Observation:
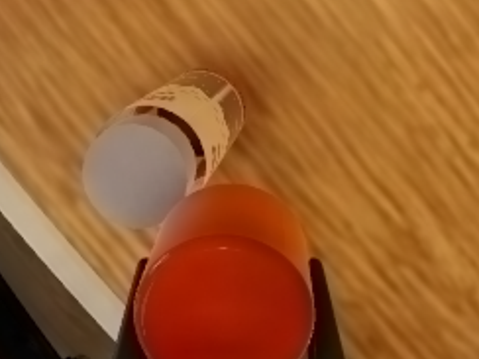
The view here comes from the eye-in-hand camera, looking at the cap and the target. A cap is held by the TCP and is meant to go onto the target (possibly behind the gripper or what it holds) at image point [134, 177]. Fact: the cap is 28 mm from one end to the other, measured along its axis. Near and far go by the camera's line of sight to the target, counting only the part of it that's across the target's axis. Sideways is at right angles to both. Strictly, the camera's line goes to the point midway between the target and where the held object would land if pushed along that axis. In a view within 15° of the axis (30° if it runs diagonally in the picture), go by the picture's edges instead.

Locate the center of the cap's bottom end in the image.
(231, 255)
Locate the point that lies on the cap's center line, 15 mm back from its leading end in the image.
(229, 289)
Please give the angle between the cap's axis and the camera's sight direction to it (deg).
21
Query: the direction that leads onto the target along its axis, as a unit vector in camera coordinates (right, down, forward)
[0.09, -0.16, 0.98]
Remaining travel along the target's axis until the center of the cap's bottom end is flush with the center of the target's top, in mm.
17.6 mm
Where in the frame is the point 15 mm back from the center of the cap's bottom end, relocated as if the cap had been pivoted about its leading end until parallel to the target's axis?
(219, 288)
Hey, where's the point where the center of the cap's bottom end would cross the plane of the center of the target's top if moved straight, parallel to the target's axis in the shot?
(241, 224)
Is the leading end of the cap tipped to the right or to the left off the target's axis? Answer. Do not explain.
Left
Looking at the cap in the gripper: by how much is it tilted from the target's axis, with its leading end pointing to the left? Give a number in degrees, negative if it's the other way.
5
